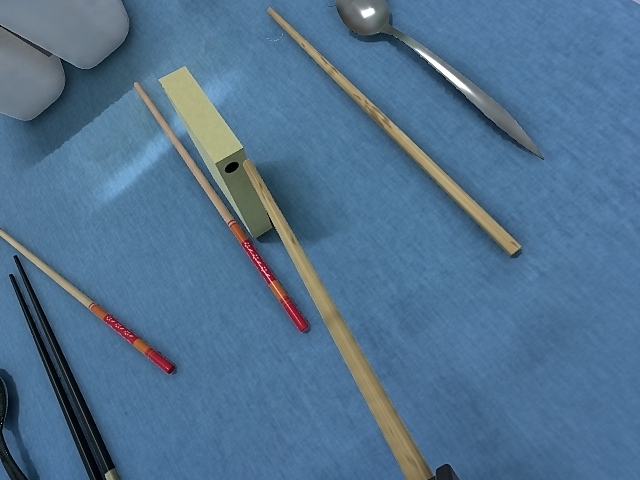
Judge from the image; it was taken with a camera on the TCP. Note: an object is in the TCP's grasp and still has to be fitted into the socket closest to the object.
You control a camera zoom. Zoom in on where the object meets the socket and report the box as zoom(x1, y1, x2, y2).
zoom(180, 100, 310, 230)
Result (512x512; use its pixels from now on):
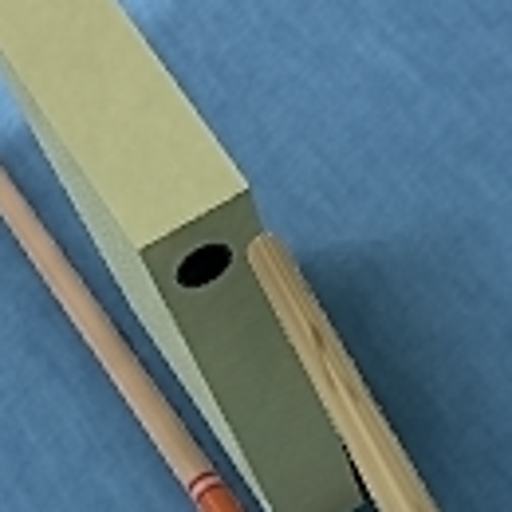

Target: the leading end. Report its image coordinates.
(262, 245)

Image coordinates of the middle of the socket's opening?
(204, 265)

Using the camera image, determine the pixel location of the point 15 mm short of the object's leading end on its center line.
(318, 346)

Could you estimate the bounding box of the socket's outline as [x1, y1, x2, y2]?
[180, 246, 227, 284]

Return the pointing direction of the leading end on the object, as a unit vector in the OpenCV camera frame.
[-0.46, -0.77, 0.44]

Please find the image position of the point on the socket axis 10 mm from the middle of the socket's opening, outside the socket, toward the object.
(248, 330)

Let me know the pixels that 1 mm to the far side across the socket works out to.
5.2

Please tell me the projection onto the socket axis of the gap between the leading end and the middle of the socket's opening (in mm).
8

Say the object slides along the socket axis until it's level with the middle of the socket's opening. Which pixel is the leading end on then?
(225, 193)

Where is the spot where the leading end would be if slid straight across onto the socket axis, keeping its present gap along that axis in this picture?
(238, 316)

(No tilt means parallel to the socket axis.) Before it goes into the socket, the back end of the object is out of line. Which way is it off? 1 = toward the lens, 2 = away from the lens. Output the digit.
1

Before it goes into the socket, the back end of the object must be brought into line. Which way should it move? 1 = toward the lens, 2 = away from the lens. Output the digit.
2

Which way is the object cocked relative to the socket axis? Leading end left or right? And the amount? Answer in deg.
5° right

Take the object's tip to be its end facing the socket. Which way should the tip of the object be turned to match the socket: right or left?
Left

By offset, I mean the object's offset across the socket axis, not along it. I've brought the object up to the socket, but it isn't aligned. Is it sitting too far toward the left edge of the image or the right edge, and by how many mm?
The right edge, 6 mm

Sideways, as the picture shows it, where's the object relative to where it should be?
Too far right

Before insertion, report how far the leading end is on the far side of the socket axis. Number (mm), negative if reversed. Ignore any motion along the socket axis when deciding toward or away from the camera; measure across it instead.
-9

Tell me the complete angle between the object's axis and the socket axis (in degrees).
10
